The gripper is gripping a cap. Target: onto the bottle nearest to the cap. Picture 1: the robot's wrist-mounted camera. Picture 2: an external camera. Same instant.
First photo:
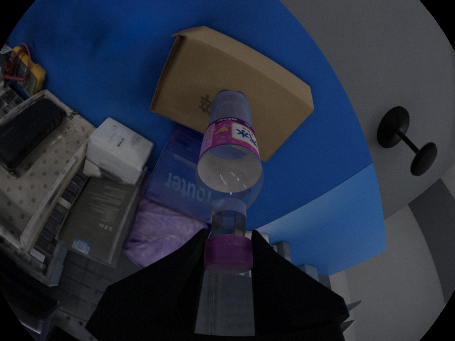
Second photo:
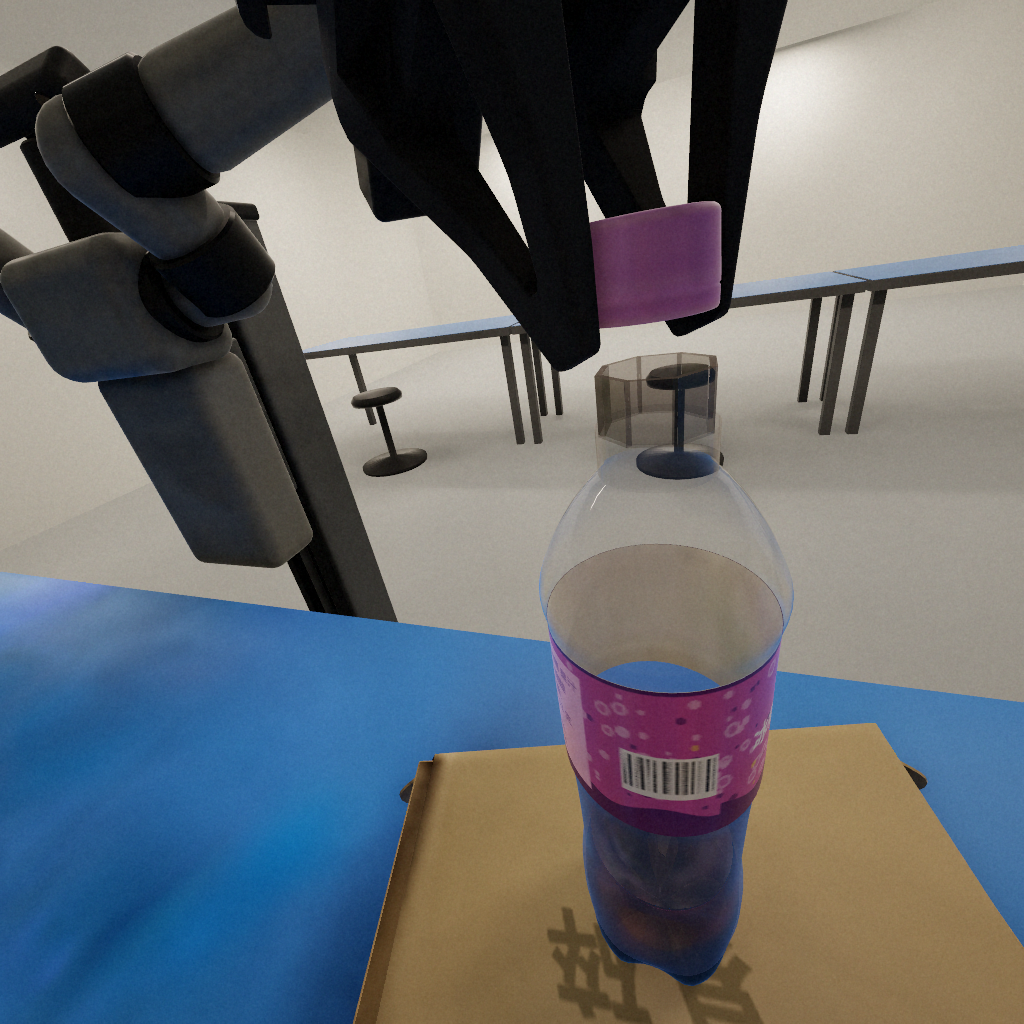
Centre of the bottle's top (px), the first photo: (228, 234)
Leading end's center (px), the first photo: (228, 244)
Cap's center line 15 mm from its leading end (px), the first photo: (228, 266)
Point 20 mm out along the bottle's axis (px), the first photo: (228, 261)
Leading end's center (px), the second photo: (638, 315)
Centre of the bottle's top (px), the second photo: (655, 365)
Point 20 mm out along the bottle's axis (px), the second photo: (654, 254)
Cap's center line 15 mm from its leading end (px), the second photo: (636, 229)
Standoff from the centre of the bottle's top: 9.5 mm
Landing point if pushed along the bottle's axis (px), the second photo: (639, 363)
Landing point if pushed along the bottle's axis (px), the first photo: (228, 231)
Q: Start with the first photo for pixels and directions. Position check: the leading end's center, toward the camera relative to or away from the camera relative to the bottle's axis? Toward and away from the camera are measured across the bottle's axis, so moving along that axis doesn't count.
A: Toward
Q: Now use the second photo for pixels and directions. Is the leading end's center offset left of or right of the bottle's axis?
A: Left
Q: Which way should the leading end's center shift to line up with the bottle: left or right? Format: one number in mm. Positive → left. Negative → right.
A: -3.1
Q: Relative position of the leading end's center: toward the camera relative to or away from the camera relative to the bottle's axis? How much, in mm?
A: Away, 4.1 mm
